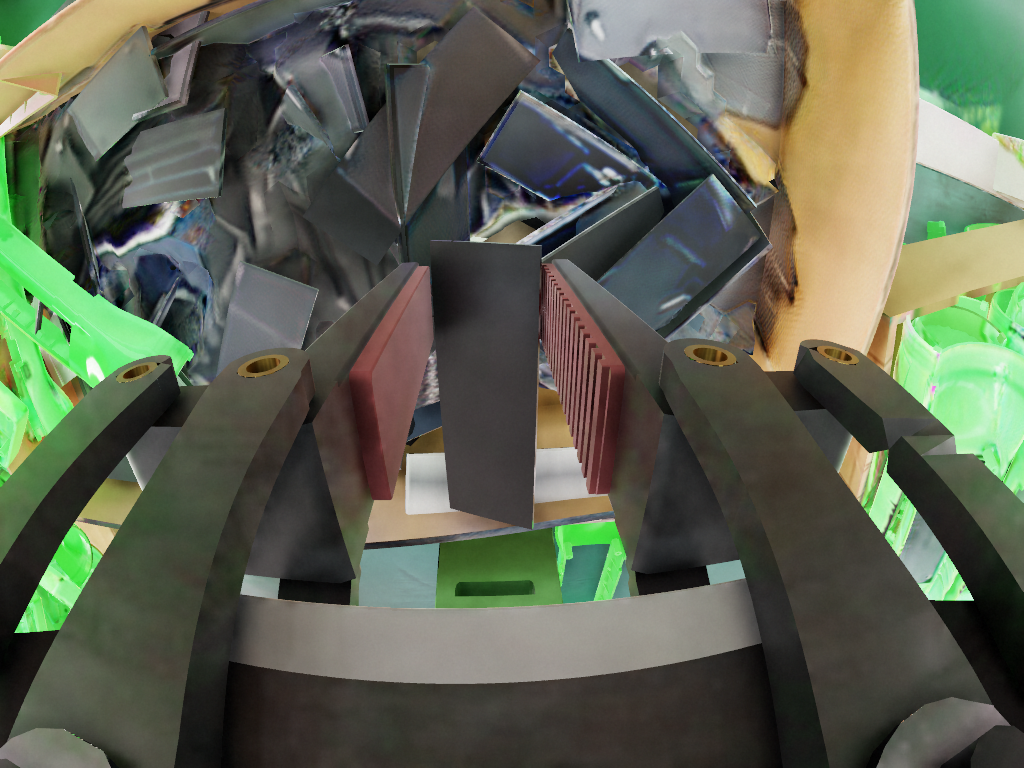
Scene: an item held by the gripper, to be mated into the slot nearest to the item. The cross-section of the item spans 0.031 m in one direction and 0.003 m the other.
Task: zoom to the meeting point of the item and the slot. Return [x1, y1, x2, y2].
[240, 150, 790, 700]
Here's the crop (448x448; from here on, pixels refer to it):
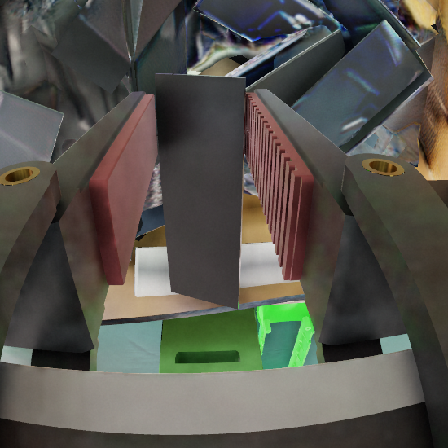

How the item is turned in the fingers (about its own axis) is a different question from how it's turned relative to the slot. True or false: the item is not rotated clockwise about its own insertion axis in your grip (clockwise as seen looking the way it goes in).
False

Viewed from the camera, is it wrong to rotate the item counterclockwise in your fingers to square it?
No

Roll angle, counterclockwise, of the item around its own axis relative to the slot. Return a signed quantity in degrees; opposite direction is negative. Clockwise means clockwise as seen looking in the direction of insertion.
-23

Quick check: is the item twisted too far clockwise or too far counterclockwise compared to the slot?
clockwise

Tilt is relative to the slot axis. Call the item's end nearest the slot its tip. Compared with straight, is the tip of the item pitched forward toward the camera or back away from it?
The tip is pitched forward toward the camera.

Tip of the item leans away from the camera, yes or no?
No

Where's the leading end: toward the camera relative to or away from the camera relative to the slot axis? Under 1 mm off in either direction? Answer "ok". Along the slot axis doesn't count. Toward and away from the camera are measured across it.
toward

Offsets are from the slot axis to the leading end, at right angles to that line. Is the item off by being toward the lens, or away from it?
Toward the lens, 8.0 mm.
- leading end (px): (204, 298)
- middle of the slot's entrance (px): (207, 357)
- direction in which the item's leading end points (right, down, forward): [0.00, 0.89, 0.45]
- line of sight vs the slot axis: 33°
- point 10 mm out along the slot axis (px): (207, 347)
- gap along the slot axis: 59.0 mm
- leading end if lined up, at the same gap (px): (204, 285)
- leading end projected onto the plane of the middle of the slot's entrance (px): (207, 369)
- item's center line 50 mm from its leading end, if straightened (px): (201, 201)
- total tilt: 5°
